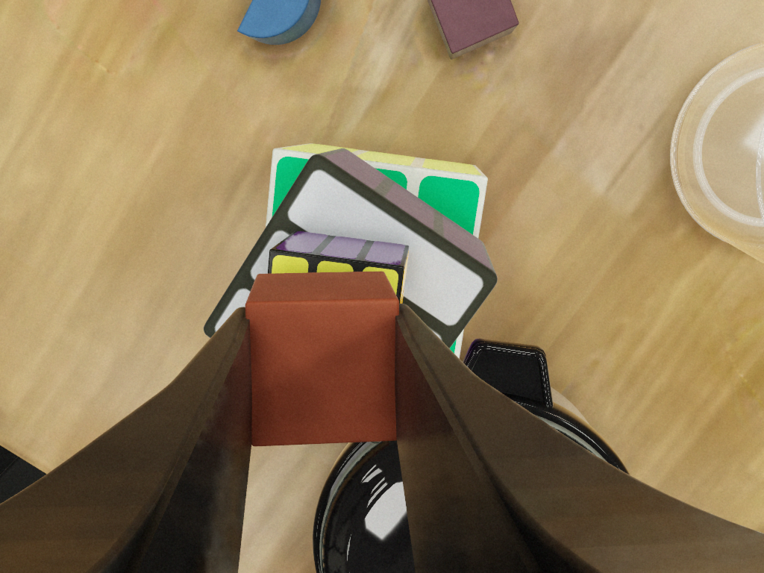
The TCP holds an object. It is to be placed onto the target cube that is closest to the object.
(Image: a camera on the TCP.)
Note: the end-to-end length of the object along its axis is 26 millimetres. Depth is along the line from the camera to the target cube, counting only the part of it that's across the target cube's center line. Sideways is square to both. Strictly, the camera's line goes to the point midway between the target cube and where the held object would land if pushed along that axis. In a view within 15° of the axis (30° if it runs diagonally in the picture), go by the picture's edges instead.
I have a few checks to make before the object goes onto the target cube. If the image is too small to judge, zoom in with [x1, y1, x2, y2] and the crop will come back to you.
[210, 190, 440, 420]
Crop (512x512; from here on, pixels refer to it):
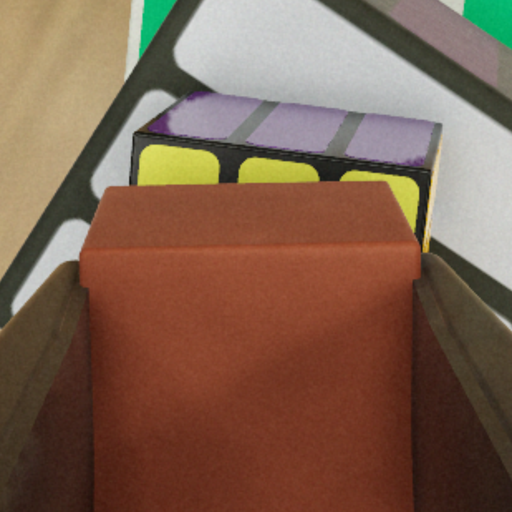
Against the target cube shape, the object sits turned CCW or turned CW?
CCW
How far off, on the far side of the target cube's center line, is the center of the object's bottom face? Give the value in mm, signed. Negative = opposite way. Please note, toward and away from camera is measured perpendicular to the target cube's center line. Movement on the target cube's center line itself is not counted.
0.4
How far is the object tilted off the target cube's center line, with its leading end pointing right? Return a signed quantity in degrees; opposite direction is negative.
-8
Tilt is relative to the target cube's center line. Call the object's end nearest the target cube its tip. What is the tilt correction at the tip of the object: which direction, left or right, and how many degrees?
Right, 8°
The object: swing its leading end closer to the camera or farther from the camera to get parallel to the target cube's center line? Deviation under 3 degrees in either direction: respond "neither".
closer
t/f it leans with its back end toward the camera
true
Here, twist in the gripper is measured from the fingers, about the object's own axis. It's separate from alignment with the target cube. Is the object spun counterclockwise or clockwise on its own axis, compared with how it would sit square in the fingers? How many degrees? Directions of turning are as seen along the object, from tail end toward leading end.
0 degrees
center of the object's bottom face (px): (250, 319)
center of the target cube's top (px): (266, 296)
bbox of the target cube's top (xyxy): [107, 130, 433, 458]
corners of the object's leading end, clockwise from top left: (103, 184), (389, 178), (390, 447), (114, 457)
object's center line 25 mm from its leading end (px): (254, 407)
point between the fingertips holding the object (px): (238, 290)
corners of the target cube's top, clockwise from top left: (131, 130), (433, 169), (397, 458), (107, 417)
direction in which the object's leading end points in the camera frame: [-0.09, -0.21, 0.97]
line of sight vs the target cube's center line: 17 degrees
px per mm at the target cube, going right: 10.5
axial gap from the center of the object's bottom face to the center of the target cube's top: 7.0 mm
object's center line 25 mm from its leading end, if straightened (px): (200, 410)
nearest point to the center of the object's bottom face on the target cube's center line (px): (255, 317)
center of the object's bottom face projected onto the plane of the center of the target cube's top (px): (261, 299)
